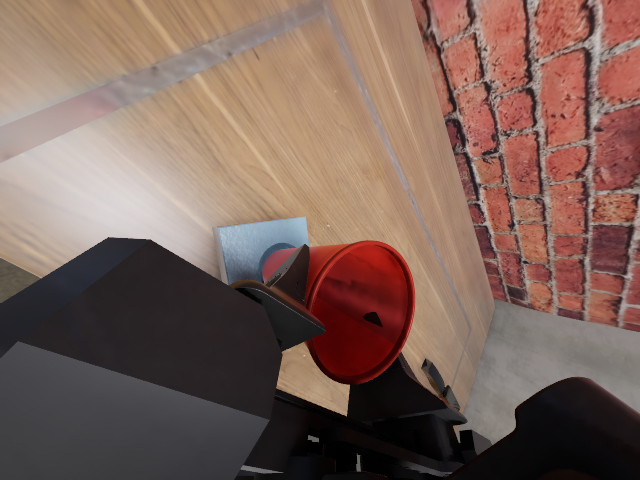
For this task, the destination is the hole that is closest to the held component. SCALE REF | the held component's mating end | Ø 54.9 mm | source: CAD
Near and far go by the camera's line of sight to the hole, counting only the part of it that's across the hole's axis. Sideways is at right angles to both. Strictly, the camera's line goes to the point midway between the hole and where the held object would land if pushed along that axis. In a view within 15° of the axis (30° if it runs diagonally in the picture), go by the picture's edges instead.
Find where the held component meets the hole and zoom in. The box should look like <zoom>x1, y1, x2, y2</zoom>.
<zoom>170, 140, 430, 400</zoom>
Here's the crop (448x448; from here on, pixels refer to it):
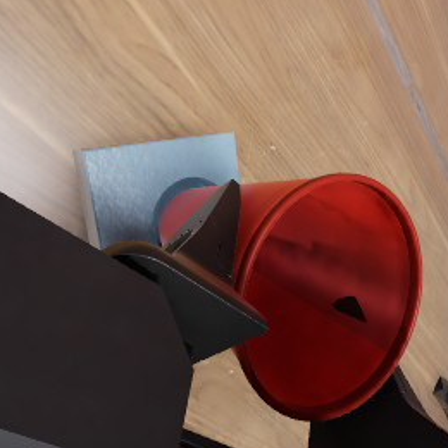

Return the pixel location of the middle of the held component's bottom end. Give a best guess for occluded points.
(198, 226)

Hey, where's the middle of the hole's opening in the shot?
(193, 218)

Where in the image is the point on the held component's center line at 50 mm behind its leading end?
(229, 240)

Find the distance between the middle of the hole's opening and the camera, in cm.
23.8 cm

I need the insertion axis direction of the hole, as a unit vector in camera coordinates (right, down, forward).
[-0.59, -0.06, 0.81]

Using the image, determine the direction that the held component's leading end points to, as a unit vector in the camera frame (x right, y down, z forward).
[-0.49, -0.01, 0.87]

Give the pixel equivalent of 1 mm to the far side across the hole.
1.3

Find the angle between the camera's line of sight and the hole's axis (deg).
27°

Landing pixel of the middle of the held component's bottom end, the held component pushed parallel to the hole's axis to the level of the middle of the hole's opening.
(191, 223)

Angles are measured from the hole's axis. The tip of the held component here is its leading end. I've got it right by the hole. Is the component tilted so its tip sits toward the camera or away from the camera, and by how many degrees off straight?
Tip away from the camera, 7°

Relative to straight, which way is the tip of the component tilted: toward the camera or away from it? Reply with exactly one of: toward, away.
away
